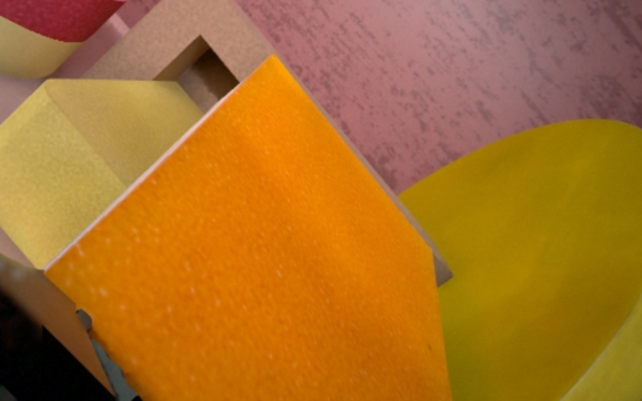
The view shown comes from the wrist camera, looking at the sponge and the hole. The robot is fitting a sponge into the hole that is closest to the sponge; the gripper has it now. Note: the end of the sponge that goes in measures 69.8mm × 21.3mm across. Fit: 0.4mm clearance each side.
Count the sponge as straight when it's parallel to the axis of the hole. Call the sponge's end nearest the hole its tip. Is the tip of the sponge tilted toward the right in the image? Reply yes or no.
yes
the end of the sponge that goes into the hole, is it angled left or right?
right
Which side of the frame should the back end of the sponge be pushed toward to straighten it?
Right
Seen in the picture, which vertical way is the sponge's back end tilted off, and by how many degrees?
Down, 14°
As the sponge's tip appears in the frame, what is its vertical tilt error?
Tip tilted up
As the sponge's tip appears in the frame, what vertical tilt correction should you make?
Tip tilted down
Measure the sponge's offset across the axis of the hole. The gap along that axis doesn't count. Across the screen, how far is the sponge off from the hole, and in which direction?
25.7 mm to the right
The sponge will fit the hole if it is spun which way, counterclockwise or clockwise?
counterclockwise
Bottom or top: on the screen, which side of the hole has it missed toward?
bottom
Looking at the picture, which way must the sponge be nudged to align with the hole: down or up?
Up
